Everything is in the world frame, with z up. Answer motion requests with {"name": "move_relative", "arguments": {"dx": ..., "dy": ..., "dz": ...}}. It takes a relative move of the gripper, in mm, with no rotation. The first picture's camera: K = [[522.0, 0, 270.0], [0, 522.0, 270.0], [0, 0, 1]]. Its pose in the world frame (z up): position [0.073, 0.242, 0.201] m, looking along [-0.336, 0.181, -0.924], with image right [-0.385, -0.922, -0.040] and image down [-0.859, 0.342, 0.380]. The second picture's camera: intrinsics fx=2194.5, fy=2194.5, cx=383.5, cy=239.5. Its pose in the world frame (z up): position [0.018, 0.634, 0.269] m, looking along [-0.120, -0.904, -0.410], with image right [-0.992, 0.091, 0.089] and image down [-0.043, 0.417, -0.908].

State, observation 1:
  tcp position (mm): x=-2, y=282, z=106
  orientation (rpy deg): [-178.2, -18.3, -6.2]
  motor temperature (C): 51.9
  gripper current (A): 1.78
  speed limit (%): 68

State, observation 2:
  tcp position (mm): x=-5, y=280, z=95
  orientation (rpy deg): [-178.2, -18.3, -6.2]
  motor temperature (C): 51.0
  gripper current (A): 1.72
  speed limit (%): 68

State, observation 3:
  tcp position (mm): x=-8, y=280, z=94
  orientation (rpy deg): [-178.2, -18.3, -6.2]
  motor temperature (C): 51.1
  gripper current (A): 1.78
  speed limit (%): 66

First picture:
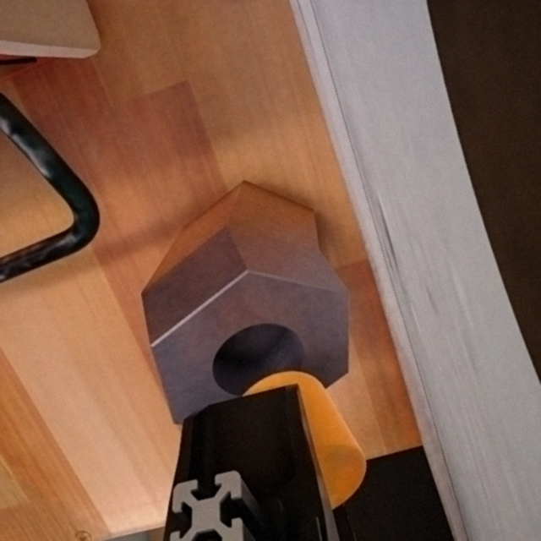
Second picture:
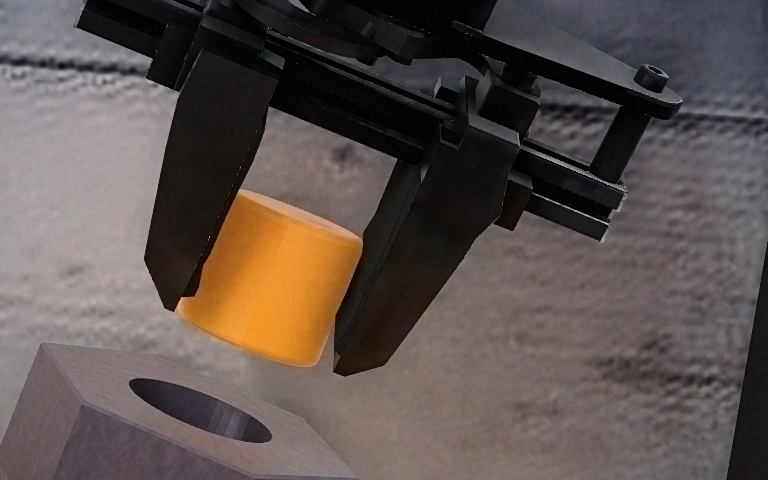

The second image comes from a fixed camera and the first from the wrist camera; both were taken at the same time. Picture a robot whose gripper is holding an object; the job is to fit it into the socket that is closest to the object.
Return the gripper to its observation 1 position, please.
{"name": "move_relative", "arguments": {"dx": 6, "dy": 2, "dz": 12}}

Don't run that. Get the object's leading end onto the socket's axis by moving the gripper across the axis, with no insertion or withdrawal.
{"name": "move_relative", "arguments": {"dx": 3, "dy": 0, "dz": 1}}
